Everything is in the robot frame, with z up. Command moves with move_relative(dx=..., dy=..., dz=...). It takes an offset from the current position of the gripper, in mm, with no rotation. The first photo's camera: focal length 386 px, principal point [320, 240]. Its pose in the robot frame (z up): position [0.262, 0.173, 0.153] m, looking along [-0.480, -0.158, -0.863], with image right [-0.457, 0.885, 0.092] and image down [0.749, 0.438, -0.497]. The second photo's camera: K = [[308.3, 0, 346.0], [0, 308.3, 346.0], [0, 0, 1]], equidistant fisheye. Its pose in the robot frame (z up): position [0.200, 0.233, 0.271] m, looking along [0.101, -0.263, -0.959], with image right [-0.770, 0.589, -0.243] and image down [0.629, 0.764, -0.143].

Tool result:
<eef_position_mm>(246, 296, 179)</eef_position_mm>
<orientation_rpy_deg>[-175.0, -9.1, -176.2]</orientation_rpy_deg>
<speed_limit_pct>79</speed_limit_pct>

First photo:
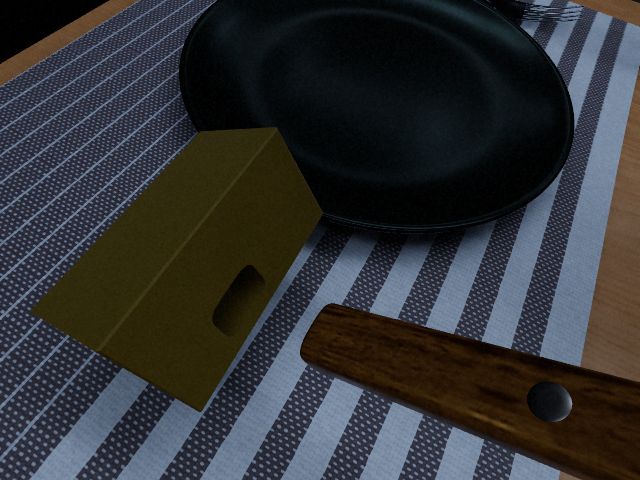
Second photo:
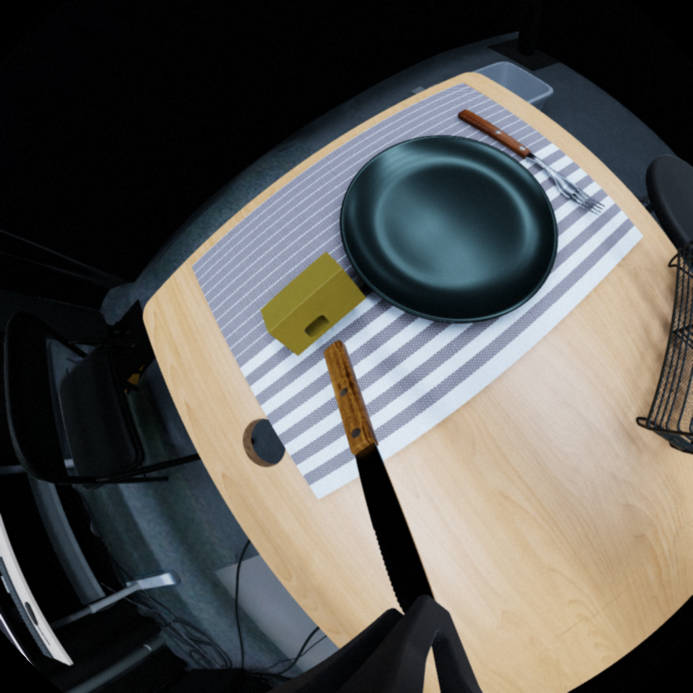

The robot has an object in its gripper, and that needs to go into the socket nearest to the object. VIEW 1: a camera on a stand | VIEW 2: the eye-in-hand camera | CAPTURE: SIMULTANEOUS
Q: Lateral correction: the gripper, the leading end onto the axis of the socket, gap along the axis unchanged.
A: move_relative(dx=1, dy=-5, dz=8)
